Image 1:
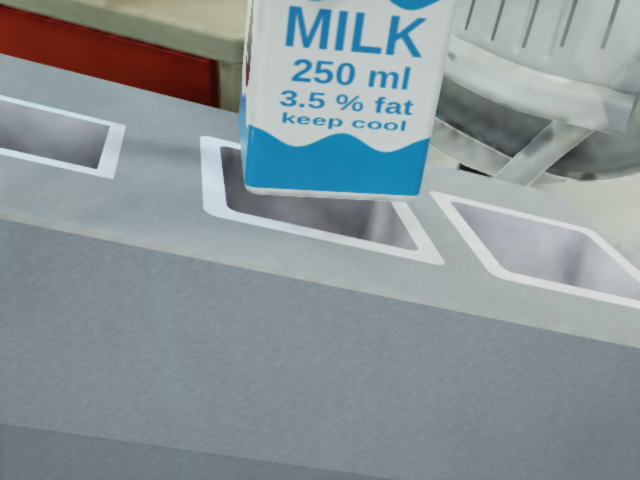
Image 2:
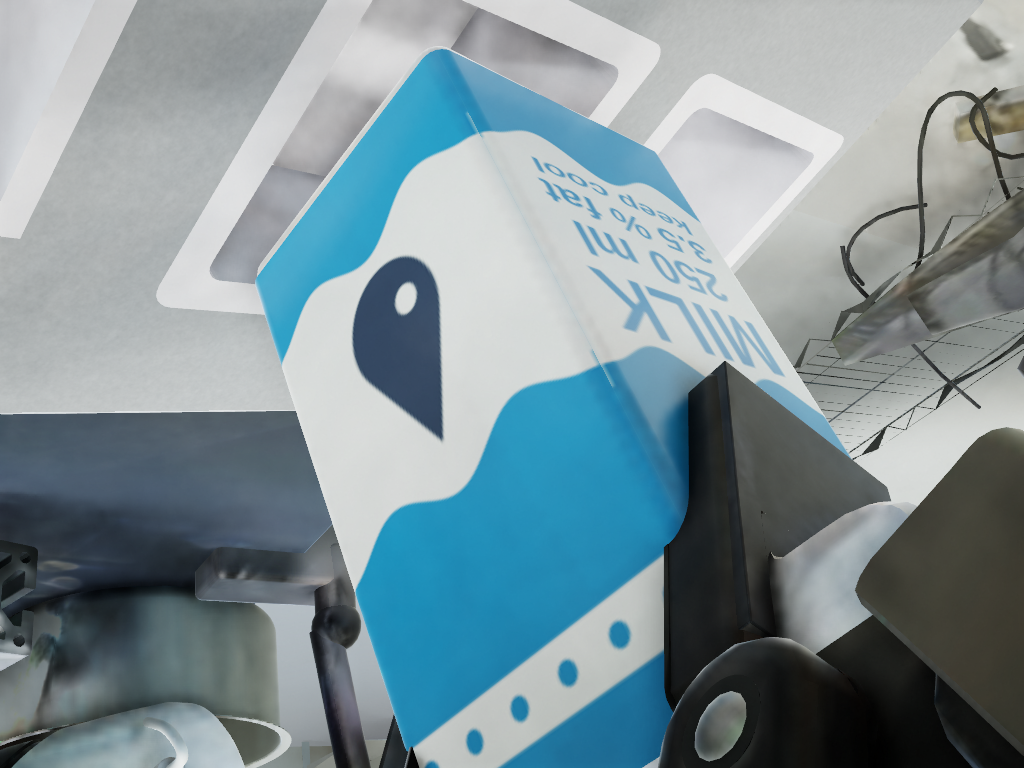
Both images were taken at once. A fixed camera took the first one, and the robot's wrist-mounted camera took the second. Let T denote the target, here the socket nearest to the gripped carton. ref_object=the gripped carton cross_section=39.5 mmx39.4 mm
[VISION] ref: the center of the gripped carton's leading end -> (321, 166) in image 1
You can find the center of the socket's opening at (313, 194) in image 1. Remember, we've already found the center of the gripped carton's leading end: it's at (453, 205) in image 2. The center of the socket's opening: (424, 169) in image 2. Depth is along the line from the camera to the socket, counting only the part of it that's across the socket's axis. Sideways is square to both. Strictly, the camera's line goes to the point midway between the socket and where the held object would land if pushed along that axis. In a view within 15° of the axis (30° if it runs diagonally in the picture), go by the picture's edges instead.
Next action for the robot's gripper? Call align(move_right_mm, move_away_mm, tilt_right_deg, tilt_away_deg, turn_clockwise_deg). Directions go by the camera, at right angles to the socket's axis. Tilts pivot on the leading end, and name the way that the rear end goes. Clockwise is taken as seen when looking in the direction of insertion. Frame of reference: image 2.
align(-0.1, 0.1, 9, 7, 0)

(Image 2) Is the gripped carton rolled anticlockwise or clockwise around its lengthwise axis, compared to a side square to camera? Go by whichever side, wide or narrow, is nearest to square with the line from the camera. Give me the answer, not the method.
anticlockwise

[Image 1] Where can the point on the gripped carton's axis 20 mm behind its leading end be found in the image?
(332, 86)

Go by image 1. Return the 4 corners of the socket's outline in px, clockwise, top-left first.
(219, 144), (378, 182), (421, 252), (227, 209)

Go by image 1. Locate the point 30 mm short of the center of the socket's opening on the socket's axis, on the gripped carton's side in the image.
(350, 76)

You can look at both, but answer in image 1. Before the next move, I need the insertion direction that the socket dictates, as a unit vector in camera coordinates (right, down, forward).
[-0.29, 0.89, 0.36]

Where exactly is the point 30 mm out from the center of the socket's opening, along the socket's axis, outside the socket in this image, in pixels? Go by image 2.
(548, 331)

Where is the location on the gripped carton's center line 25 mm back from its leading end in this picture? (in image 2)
(524, 353)

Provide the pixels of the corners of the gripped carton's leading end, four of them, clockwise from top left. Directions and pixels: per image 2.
(424, 30), (648, 142), (473, 330), (246, 272)

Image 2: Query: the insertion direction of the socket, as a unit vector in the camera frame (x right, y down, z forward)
[-0.53, -0.73, 0.43]

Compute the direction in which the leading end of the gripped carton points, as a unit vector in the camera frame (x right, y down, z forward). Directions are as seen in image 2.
[-0.36, -0.77, 0.53]

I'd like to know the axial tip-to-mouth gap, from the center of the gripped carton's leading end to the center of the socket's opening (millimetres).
7

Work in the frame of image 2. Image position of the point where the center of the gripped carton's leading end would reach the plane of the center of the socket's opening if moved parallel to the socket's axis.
(424, 168)

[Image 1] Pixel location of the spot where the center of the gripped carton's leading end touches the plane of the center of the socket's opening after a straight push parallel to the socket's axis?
(312, 194)
